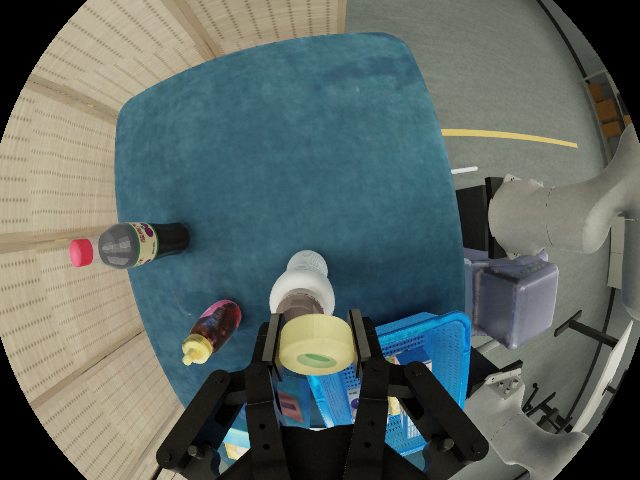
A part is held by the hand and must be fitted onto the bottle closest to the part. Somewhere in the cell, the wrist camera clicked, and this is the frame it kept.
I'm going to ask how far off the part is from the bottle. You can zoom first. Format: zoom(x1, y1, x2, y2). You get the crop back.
zoom(230, 230, 390, 390)
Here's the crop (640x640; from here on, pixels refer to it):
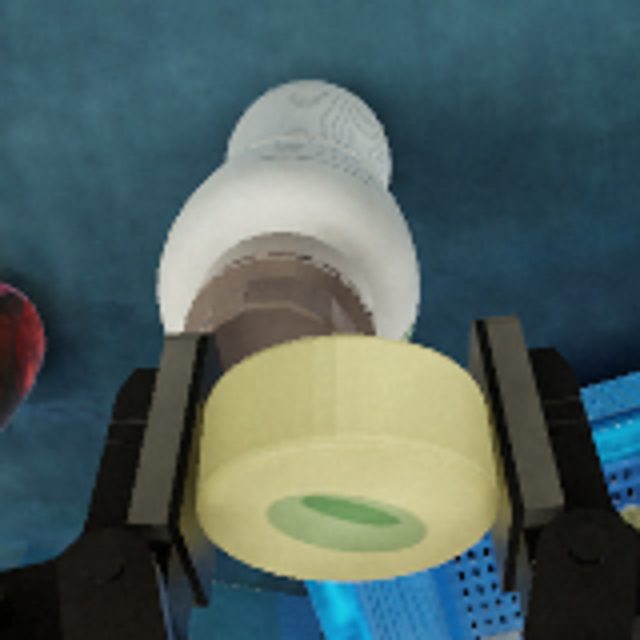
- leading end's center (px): (345, 417)
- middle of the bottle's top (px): (274, 379)
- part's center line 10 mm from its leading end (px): (346, 475)
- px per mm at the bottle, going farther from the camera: 4.5
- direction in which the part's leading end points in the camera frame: [-0.03, -0.53, 0.85]
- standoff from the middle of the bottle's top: 47.0 mm
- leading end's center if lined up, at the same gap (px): (254, 509)
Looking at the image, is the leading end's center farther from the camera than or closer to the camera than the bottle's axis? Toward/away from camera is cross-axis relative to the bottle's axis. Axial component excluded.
closer
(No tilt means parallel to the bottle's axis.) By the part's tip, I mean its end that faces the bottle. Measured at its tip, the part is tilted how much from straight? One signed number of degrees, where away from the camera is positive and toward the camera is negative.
-27°
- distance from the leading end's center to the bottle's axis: 21.5 mm
